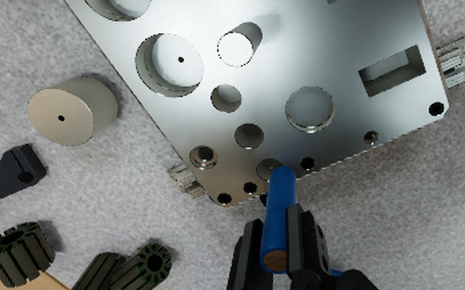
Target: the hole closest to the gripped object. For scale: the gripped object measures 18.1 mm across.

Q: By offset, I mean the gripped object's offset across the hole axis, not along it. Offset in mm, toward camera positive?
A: -3.3 mm
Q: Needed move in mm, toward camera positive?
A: 3.3 mm
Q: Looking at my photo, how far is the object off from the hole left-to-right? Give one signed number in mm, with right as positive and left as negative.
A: +9.2 mm
